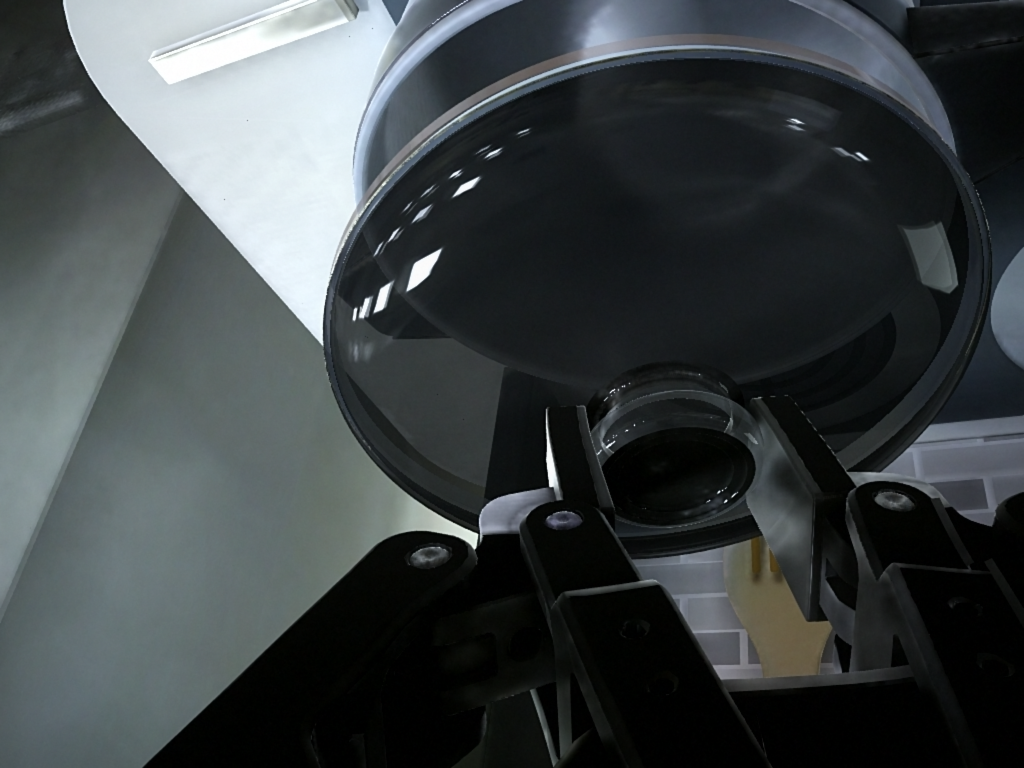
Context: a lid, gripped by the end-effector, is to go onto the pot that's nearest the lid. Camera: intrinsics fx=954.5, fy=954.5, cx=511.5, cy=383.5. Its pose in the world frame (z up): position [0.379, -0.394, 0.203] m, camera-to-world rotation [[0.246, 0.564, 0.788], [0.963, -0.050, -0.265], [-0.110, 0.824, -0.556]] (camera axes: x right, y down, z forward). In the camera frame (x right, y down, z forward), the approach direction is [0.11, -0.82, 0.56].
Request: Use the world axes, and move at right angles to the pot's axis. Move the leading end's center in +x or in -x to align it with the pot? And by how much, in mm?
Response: +x, 0.5 mm

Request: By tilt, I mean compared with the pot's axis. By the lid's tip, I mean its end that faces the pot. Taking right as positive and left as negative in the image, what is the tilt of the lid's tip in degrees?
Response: -9°

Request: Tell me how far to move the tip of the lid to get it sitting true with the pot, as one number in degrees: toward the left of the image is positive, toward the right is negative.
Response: -9°

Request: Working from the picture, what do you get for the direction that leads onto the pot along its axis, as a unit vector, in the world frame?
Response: [0.00, 0.00, -1.00]

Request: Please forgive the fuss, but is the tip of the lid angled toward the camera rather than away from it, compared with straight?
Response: No

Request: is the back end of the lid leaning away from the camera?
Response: no

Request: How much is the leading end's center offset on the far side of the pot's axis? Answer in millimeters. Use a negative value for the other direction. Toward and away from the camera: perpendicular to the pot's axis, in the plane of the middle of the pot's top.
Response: -0.8

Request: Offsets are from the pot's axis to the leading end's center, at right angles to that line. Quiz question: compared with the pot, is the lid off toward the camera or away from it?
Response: Toward it

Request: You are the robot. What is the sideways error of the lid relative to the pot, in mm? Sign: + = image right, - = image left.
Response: +2.2 mm

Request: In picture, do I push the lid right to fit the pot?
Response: No

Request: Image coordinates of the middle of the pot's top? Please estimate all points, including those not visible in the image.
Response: (641, 232)

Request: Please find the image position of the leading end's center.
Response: (647, 336)

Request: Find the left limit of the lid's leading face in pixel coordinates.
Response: (332, 360)

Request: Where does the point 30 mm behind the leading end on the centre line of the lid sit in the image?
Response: (671, 455)

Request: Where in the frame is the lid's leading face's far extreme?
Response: (644, 521)

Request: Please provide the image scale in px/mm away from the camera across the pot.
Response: 3.3

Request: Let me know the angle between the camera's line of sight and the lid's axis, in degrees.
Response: 44°

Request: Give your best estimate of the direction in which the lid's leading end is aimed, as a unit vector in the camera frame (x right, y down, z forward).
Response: [-0.04, -0.72, 0.69]

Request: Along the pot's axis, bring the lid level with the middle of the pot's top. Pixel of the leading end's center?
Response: (651, 230)

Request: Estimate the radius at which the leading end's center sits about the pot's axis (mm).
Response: 2.3 mm
